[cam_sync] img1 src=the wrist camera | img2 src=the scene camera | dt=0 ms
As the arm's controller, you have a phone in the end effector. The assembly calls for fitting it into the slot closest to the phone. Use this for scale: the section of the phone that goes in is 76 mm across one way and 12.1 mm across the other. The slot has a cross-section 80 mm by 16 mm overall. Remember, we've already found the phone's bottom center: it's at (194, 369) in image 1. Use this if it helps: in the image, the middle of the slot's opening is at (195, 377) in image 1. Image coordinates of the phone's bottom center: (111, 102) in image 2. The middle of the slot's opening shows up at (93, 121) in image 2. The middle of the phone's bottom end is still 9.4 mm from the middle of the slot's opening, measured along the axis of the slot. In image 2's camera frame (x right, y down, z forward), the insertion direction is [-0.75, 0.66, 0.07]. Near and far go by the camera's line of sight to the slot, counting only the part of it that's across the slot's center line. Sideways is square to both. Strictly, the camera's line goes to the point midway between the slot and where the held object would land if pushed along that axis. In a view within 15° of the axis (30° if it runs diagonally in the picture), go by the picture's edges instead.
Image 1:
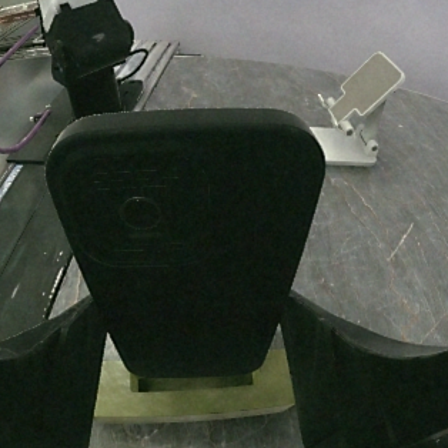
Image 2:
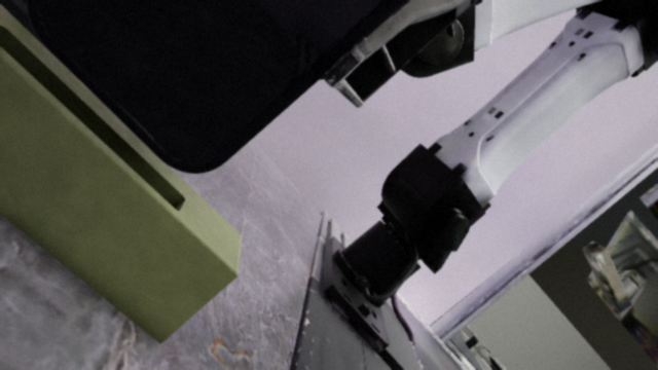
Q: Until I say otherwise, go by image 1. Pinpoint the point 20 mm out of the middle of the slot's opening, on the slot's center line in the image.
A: (194, 369)
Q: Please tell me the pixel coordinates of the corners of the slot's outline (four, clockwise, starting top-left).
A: (130, 367), (258, 359), (261, 383), (130, 392)
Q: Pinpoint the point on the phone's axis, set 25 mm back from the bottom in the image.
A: (193, 351)
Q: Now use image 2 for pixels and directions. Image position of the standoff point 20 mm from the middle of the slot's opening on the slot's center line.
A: (136, 80)
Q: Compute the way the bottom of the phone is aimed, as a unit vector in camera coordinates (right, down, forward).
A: [-0.76, 0.62, 0.20]
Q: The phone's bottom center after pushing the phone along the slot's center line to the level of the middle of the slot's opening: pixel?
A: (90, 122)
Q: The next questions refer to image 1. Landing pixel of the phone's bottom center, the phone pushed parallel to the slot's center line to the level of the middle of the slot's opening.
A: (194, 373)
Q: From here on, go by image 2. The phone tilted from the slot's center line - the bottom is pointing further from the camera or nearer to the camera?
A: further
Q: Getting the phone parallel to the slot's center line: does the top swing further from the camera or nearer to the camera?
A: further
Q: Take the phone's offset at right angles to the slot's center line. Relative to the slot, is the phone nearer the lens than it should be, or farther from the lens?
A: Nearer
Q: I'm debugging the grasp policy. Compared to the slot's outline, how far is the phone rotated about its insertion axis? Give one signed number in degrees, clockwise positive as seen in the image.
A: 2°
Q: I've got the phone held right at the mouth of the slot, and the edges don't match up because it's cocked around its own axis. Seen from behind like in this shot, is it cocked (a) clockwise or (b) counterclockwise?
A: a
